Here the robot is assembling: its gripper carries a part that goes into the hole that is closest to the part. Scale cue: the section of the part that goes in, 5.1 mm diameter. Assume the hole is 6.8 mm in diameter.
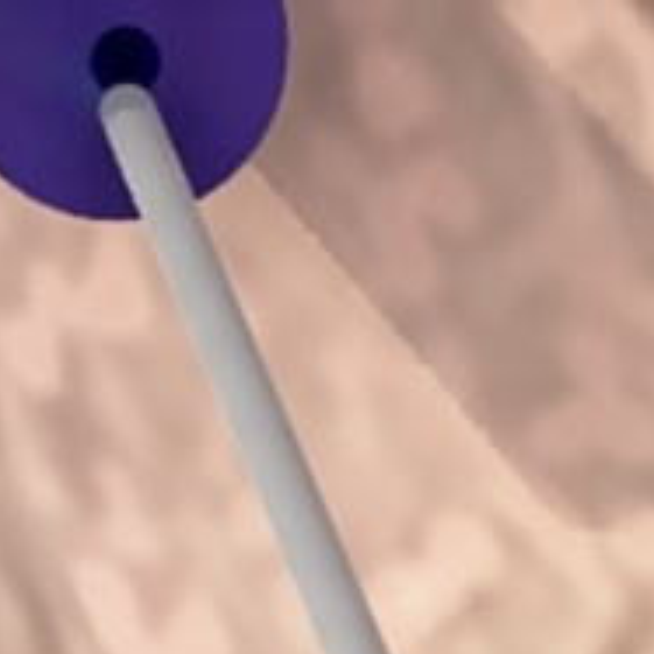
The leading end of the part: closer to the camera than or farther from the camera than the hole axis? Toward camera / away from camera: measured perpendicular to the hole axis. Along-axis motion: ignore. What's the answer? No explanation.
farther
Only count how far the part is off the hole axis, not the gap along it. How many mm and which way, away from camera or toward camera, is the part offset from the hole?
1.8 mm away from the camera.
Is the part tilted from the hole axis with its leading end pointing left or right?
right
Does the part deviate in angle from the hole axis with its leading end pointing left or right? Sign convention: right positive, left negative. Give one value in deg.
5
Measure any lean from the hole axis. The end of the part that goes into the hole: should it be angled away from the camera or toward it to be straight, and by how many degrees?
Away from the camera, 4°
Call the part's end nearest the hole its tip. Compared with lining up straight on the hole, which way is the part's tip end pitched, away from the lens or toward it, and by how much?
Toward the lens, 4°
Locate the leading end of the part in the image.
(126, 109)
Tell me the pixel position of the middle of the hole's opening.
(125, 62)
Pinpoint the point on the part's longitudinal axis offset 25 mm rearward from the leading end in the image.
(207, 299)
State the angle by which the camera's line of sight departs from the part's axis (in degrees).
39
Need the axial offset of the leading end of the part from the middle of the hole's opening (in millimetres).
3.2
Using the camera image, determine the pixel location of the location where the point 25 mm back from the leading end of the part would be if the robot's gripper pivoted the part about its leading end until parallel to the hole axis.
(219, 277)
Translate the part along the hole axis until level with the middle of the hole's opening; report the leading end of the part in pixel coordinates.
(115, 89)
